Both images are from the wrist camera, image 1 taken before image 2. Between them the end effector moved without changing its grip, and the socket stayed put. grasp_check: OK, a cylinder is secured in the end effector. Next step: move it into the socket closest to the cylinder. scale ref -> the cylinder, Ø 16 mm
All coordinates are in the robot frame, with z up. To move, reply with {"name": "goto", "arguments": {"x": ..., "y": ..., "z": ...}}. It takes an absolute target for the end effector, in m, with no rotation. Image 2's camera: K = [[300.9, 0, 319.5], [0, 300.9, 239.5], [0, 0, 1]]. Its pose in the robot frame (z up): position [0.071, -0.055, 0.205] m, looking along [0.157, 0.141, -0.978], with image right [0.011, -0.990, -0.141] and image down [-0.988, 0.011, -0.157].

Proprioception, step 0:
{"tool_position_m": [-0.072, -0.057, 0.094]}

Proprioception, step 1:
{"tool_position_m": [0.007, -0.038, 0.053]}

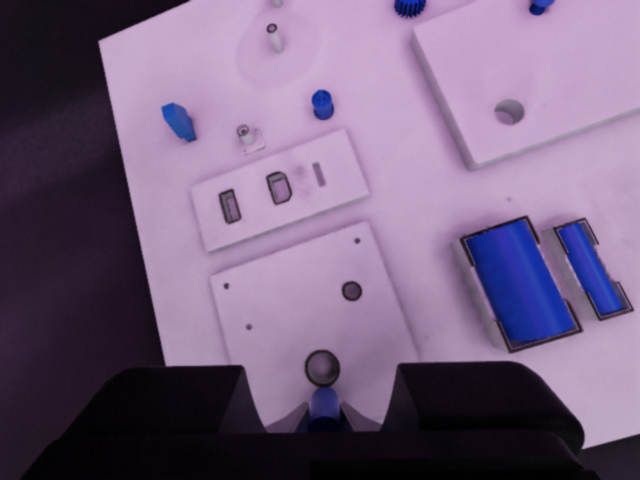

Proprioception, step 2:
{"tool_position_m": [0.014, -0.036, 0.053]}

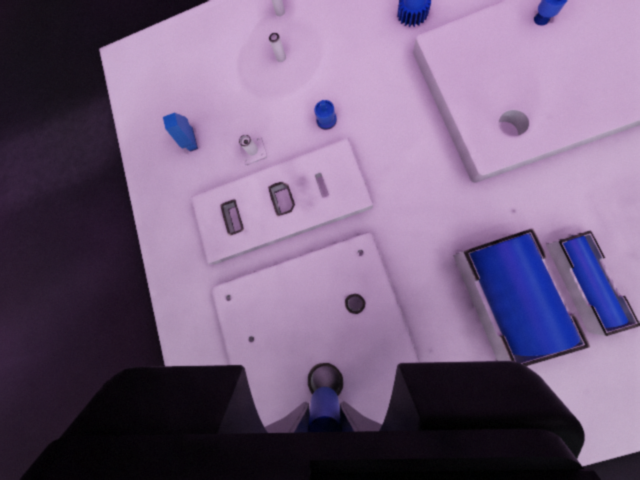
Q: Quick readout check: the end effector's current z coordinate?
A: 0.053
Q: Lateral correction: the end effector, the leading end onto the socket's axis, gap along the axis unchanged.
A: {"name": "goto", "arguments": {"x": 0.023, "y": -0.036, "z": 0.053}}
